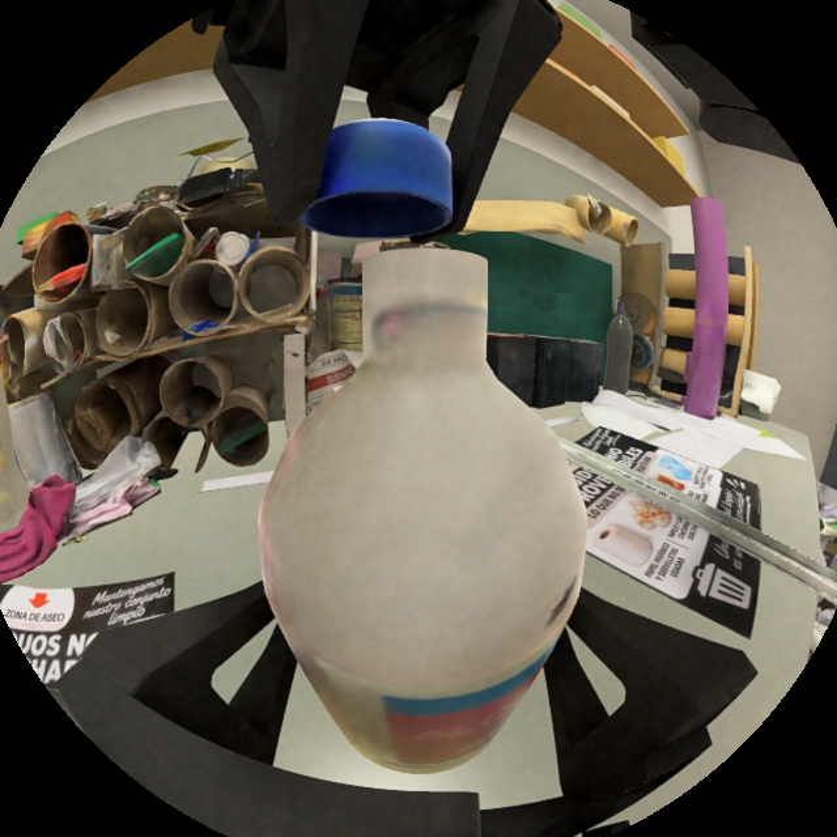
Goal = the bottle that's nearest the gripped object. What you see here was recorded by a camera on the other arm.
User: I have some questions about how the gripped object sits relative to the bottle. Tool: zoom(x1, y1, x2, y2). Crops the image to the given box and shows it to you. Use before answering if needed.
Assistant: zoom(120, 0, 530, 410)
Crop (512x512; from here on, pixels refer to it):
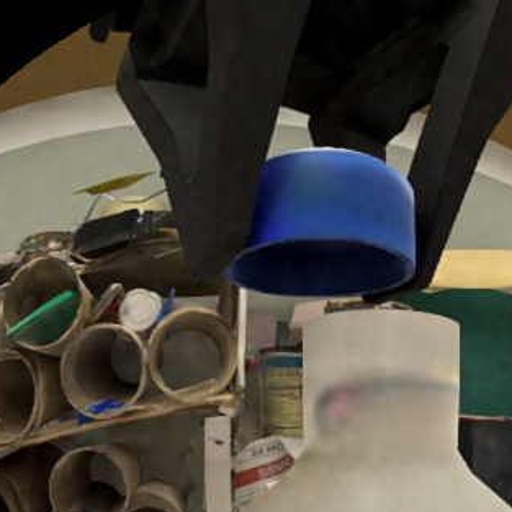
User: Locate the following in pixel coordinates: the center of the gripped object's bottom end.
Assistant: (318, 273)
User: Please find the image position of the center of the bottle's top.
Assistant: (381, 326)
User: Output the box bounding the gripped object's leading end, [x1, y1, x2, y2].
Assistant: [223, 235, 414, 298]
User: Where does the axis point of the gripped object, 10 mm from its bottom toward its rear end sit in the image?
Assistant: (320, 217)
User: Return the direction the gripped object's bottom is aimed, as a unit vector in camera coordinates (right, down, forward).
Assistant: [-0.01, 0.96, 0.28]
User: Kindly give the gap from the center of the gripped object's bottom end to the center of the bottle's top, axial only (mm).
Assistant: 8.0 mm
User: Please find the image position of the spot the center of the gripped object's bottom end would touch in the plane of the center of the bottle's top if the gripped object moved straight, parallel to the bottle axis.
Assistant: (318, 322)
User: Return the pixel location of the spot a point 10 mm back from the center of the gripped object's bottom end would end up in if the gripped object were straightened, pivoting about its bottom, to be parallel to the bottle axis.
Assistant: (320, 216)
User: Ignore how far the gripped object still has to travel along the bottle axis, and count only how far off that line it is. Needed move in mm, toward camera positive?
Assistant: -3.2 mm
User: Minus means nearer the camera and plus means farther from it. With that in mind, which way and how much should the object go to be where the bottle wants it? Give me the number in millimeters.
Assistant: +3.2 mm
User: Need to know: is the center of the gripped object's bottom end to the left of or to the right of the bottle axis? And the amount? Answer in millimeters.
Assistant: left, 9.5 mm
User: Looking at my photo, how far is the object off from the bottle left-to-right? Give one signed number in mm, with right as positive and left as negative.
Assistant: -9.5 mm
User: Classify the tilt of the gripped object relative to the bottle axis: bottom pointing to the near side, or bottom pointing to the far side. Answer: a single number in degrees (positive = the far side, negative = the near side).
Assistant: -1
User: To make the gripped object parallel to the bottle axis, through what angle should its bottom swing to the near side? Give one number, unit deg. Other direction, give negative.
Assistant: -1
